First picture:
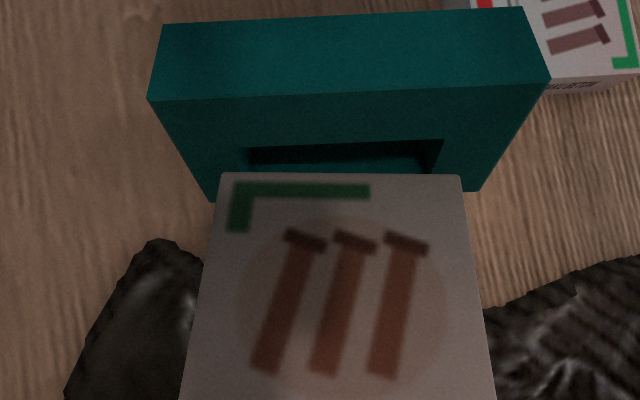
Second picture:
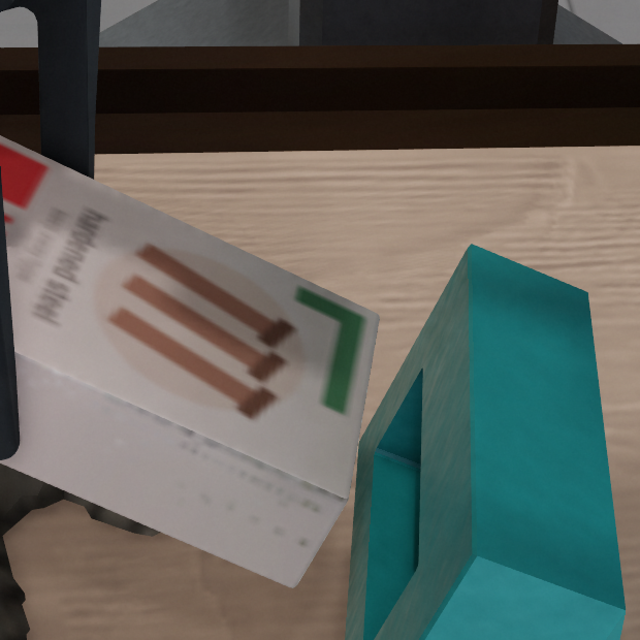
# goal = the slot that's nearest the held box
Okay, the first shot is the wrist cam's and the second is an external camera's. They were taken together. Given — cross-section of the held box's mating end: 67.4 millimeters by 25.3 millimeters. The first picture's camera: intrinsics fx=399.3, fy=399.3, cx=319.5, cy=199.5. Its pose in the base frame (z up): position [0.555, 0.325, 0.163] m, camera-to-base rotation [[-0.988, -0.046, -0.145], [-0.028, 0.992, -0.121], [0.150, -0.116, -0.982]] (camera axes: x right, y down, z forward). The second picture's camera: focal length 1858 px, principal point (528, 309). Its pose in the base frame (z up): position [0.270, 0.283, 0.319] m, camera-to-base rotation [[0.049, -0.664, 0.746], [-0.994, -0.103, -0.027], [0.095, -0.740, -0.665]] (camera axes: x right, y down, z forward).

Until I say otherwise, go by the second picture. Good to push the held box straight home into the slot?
No. Swing the held box's tail end 3° toward the bottom of the picture and 2° nearer to the camera, pivoting on its leading end. Shift the held box 8 mm toward the bottom of the picture and 5 mm further from the camera. Then guide it straight in.

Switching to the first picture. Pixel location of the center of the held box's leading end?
(338, 193)

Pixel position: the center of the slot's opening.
(337, 165)

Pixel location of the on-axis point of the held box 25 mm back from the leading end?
(337, 272)

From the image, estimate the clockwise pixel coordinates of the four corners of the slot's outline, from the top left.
(230, 148), (445, 138), (428, 180), (247, 188)

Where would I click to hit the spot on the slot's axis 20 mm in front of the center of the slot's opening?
(340, 217)

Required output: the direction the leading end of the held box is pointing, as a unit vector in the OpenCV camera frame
[0.03, -0.87, 0.48]

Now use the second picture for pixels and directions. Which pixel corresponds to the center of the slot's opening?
(394, 503)

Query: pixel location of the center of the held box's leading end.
(341, 444)

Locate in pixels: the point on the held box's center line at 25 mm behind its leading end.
(228, 395)

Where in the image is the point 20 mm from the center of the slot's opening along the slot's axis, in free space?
(305, 471)

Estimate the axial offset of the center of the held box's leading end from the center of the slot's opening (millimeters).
16

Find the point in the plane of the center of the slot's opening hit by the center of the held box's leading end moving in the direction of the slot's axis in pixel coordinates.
(412, 471)

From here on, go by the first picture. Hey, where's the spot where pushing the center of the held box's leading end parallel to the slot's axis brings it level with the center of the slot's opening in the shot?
(335, 150)

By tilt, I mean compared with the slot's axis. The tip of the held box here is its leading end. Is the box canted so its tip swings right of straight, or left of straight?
Right

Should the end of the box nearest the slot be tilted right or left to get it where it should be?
left

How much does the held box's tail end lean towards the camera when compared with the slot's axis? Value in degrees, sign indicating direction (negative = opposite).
1
